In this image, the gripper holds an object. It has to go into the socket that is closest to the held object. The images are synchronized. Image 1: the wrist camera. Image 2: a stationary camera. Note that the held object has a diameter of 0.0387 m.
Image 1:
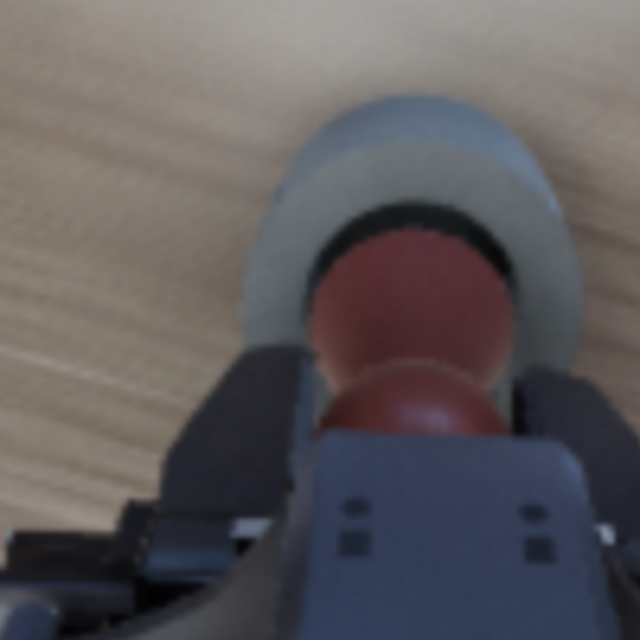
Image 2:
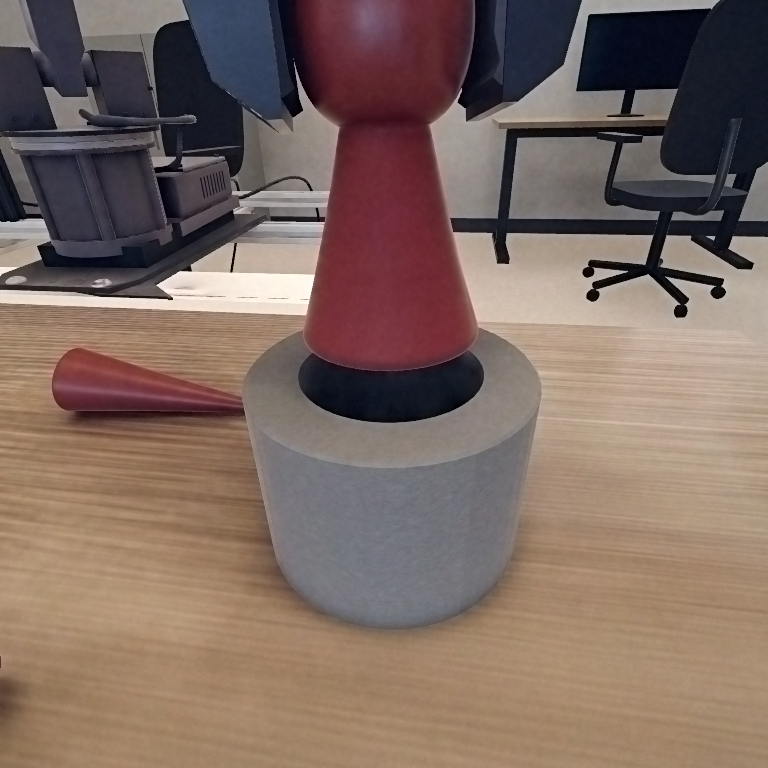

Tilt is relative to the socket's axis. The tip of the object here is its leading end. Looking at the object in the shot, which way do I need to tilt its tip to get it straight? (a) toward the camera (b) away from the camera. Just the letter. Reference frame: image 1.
b
